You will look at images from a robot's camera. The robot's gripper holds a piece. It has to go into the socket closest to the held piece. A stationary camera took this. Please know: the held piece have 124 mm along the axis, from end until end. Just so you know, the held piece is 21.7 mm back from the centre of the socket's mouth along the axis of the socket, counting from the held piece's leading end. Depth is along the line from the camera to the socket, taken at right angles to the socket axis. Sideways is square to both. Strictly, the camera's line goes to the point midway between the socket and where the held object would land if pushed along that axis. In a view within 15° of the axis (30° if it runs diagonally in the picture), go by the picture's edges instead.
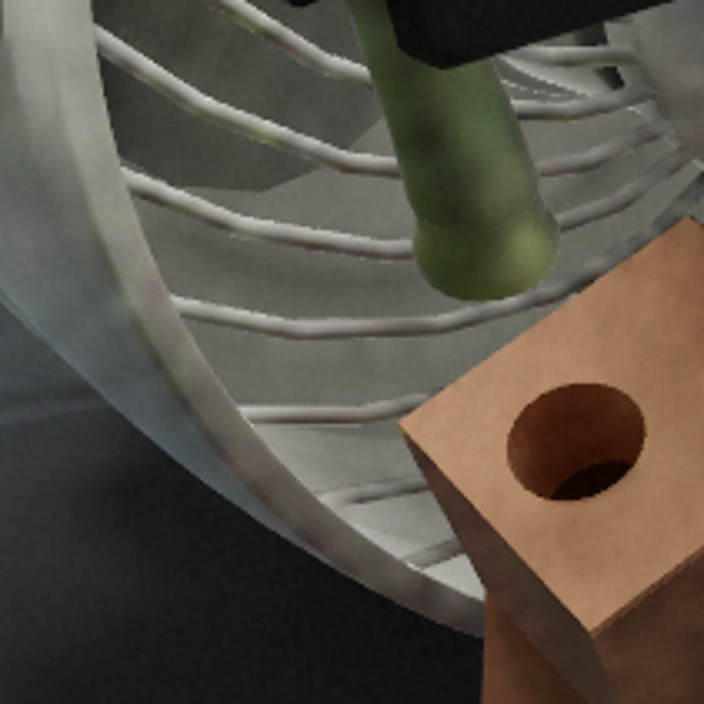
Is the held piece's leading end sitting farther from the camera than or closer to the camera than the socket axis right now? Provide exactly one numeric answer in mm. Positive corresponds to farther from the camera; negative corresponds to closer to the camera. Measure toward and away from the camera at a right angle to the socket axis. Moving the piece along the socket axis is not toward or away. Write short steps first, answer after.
Leading end at (495, 261), socket at (576, 441)
Gap along the axis ≈ 21.7 mm
Pushed straight in, it lands at (559, 414)
Its miss has a component of 31.8 px farther from the camera
Scale that way ≈ 9.82 px/mm
Offset = 31.8 / 9.82 = 3.2 mm
Final answer: 3.2
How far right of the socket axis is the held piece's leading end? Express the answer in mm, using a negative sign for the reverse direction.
-0.4
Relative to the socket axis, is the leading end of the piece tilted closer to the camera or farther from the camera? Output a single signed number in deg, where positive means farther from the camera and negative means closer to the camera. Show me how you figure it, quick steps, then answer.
Leading end at (495, 261)
10 mm back along its center line: (468, 170)
If it were straight, that would be at (460, 179)
The difference has a component of 6.0 px farther from the camera
At about 10.66 px/mm, that's 6.0 / 10.66 = 0.6 mm
Its rear end leans asin(0.6 / 10) = 3° that way, so its leading end points closer to the camera
Final answer: -3
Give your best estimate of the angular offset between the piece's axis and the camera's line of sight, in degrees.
43°
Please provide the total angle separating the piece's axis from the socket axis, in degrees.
6°
